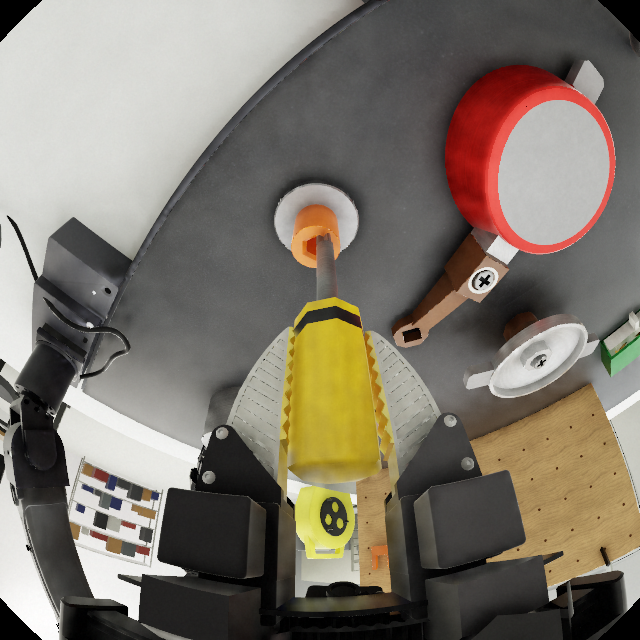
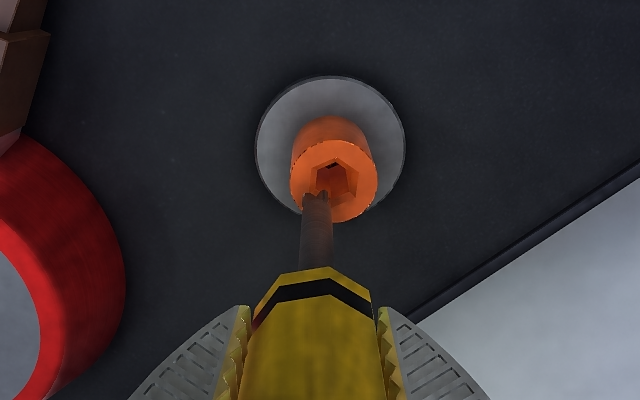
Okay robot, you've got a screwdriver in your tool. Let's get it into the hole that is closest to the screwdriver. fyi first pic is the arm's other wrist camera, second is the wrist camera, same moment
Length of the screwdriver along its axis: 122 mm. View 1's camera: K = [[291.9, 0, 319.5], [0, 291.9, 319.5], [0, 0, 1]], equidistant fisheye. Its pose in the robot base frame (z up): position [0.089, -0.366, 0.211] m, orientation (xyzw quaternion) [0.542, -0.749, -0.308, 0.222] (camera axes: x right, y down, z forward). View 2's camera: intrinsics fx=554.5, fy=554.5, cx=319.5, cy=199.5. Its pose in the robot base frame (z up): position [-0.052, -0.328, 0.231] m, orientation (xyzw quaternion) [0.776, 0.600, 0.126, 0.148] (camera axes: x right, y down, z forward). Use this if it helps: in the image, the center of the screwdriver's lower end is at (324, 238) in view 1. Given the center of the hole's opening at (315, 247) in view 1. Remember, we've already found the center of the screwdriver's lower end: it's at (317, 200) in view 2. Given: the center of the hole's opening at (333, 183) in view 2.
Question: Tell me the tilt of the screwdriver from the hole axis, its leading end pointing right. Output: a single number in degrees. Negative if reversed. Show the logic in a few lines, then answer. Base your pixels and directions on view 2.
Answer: Leading end at (317, 200)
50 mm back along its center line: (316, 281)
If it were straight, that would be at (319, 281)
The difference has a component of 3.3 px left
At about 4.24 px/mm, that's 3.3 / 4.24 = 0.8 mm
Its rear end leans asin(0.8 / 50) = 1° that way, so its leading end points right
So: 1
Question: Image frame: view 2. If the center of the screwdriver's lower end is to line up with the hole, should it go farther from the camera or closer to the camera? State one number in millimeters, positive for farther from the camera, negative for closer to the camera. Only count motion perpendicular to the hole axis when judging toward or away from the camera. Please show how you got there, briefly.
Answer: View 2: leading end at (317, 200), hole at (333, 183)
View 1: leading end at (324, 238), hole at (315, 247)
Let g be the gap along the axis, d the offset away from view 2's camera, and s the offset to the right in view 2
s ≈ -5.6 mm
In view 2 it looks 4.9 mm out along the axis: 0.36 g + 0.93 d + 0.04 s = 4.9
In view 1 it looks -5.3 mm out along the axis: 0.51 g - 0.85 d + 0.14 s = -5.3
Solving: g = 0.2 mm, d = 5.4 mm
So: -5.4
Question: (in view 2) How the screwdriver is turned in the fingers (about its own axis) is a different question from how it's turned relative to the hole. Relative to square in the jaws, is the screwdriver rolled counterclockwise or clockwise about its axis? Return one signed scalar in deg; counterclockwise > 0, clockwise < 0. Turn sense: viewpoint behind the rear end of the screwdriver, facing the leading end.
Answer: 11
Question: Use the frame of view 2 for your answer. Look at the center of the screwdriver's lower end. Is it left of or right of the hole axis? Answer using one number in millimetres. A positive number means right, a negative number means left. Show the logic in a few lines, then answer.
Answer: Leading end at (317, 200), hole at (333, 183)
Gap along the axis ≈ 0.3 mm
Pushed straight in, it lands at (317, 200)
Its miss has a component of 17.8 px left
Scale that way ≈ 3.15 px/mm
Offset = 17.8 / 3.15 = 5.7 mm
So: -5.7
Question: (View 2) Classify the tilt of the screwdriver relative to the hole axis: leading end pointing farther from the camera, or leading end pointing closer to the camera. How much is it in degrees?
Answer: 0 degrees
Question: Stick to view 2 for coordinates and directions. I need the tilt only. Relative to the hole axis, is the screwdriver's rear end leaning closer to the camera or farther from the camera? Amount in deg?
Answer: 0 degrees
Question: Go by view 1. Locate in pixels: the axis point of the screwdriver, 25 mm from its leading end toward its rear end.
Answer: (325, 263)
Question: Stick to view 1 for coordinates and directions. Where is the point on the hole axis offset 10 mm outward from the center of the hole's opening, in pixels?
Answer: (315, 257)
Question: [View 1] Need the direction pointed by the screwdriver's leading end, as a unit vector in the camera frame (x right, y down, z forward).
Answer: [-0.01, -0.70, 0.71]
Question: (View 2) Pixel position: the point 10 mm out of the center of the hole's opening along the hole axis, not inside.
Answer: (335, 194)
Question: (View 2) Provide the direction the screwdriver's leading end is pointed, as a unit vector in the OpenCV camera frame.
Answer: [0.00, -0.38, 0.92]
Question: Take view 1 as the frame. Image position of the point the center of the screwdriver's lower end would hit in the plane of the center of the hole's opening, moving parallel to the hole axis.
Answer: (324, 238)
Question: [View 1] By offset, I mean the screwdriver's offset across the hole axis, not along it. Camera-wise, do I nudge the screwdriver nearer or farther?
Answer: farther
